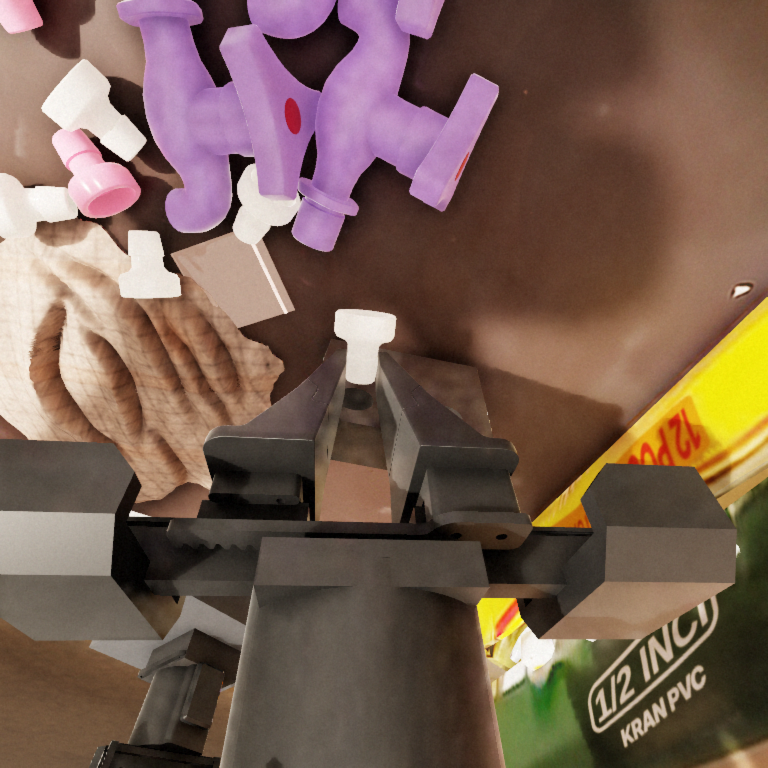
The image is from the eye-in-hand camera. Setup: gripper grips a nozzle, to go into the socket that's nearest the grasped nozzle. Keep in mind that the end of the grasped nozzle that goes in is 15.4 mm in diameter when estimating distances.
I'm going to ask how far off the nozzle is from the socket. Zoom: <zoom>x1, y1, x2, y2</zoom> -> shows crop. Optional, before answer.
<zoom>280, 300, 420, 440</zoom>
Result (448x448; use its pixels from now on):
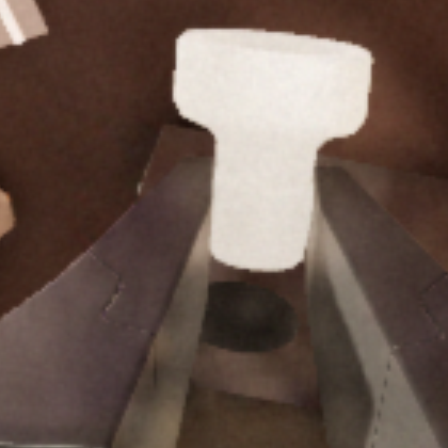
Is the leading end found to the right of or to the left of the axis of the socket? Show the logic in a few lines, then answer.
Leading end at (256, 258), socket at (239, 315)
Gap along the axis ≈ 9.4 mm
Pushed straight in, it lands at (245, 316)
Its miss has a component of 6.4 px right
Scale that way ≈ 7.41 px/mm
Offset = 6.4 / 7.41 = 0.9 mm
Answer: right
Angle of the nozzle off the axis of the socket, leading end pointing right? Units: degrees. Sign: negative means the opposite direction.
5
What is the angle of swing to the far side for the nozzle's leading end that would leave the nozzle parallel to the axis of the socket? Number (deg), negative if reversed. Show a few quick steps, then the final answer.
If it were straight, the nozzle would be seen about 58° from end-on
It's seen about 74° from end-on
Its tail end leans 74 - 58 = 16° to the far side, so its leading end points to the near side
Answer: 16
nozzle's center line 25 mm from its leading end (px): (273, 68)
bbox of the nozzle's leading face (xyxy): [209, 245, 302, 271]
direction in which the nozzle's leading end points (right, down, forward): [-0.10, 0.96, 0.27]
